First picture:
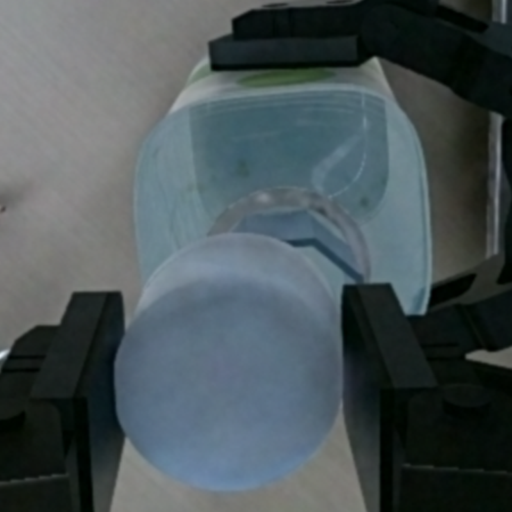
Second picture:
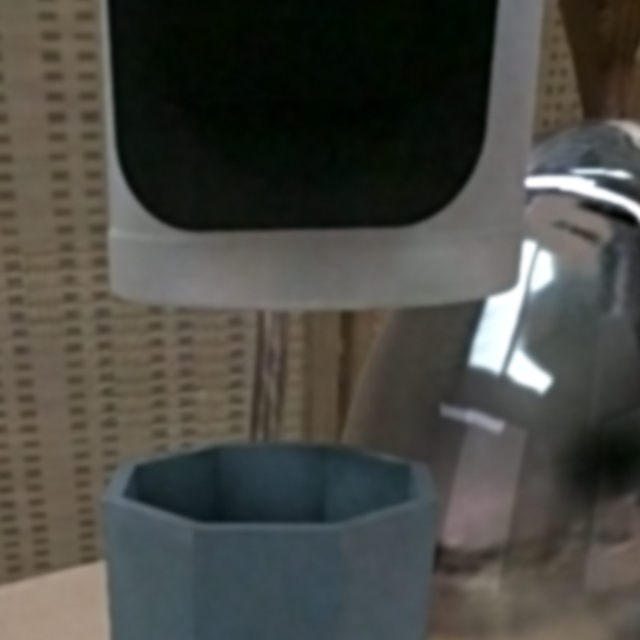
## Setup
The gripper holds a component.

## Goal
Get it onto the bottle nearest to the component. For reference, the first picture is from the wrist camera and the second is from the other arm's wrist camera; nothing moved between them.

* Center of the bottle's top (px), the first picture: [289, 314]
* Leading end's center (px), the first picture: [238, 331]
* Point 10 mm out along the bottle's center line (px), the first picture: [294, 337]
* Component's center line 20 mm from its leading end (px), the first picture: [240, 389]
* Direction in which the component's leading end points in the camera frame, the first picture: [-0.01, -0.22, 0.97]
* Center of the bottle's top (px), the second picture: [271, 480]
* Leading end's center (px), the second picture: [312, 287]
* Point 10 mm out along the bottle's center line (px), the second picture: [273, 343]
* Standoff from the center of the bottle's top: 12.6 mm
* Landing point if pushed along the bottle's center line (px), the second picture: [306, 452]
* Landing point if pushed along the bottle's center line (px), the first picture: [234, 302]
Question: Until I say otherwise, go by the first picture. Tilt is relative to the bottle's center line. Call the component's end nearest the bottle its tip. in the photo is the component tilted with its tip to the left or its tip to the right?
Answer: right
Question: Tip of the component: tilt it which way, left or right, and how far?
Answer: 1.6° to the left
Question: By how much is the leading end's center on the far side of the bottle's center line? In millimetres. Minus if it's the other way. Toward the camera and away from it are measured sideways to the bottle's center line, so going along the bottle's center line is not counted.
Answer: -3.7
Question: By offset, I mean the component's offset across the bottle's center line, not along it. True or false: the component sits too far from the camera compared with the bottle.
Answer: False
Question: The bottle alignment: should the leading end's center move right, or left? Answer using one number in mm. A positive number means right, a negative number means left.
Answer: 8.5
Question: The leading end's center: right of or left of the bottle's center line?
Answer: Left
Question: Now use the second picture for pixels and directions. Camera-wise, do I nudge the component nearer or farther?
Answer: nearer
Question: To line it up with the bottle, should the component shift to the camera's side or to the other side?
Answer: the camera's side
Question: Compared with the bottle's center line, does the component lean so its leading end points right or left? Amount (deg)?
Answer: Right, 0.2°
